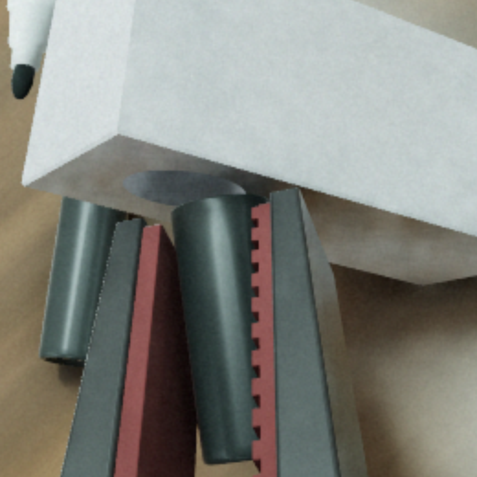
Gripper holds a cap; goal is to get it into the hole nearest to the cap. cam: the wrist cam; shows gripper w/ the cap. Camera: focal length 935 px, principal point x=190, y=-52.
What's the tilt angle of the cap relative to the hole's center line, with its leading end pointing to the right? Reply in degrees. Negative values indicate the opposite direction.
-12
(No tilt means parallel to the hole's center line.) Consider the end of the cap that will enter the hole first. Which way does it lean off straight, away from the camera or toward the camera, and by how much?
Toward the camera, 2°
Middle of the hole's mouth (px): x=184, y=190
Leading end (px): x=219, y=206
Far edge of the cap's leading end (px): x=217, y=217
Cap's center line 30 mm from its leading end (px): x=245, y=402
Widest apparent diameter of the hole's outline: 123 px
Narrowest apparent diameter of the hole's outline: 36 px
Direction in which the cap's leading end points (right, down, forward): [-0.12, -0.87, 0.47]
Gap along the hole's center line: 2.4 mm
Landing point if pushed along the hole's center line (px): x=220, y=192
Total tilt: 12 degrees
